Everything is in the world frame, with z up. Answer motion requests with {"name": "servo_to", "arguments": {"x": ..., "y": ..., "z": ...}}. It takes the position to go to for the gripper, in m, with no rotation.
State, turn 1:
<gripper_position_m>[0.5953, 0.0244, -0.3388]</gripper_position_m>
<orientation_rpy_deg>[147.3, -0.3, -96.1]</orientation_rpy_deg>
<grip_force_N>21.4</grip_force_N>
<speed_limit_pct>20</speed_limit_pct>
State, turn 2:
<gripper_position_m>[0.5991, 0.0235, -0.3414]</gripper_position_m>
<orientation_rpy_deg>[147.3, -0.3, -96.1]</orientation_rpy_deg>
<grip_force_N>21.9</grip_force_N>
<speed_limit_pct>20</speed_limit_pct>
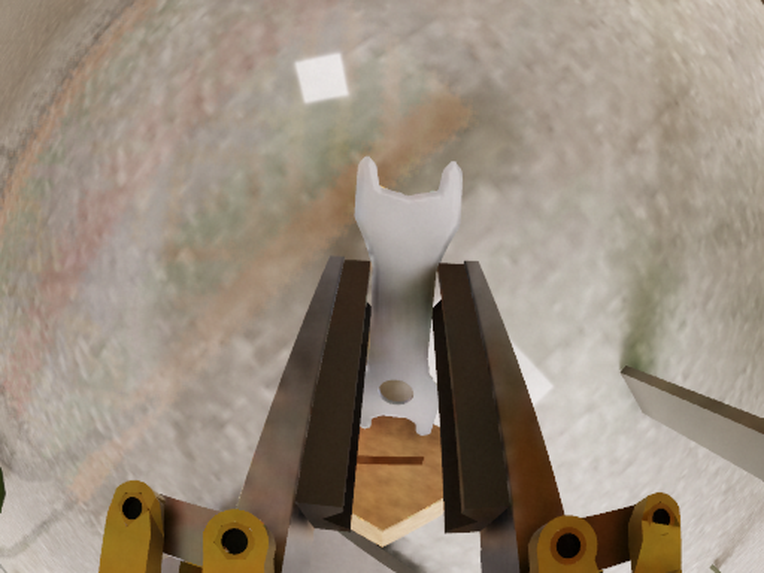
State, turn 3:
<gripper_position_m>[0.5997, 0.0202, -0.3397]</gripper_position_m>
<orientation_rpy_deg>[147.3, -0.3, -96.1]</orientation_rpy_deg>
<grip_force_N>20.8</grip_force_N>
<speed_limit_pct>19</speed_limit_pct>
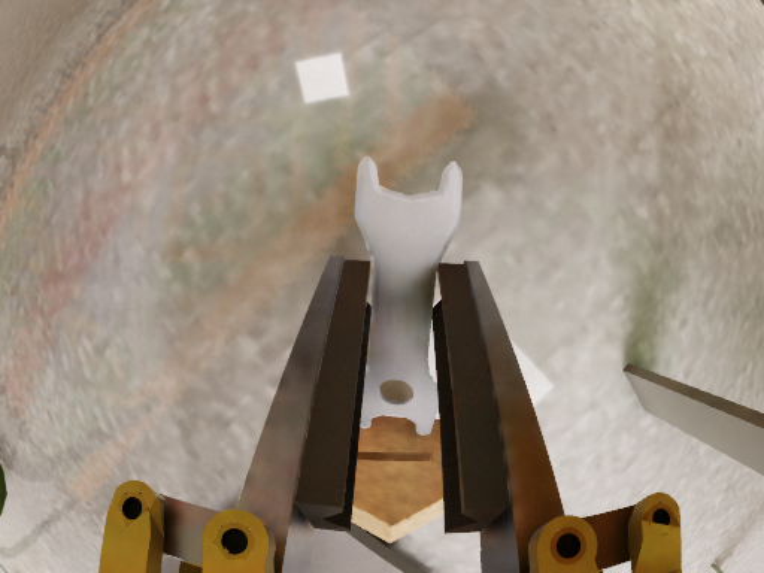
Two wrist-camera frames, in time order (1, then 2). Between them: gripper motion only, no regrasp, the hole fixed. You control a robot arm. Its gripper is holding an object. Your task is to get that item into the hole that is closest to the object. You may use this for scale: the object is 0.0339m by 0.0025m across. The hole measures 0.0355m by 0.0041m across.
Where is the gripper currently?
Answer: [0.5997, 0.0202, -0.3397]
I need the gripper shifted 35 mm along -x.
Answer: {"name": "servo_to", "arguments": {"x": 0.5647, "y": 0.0202, "z": -0.3397}}
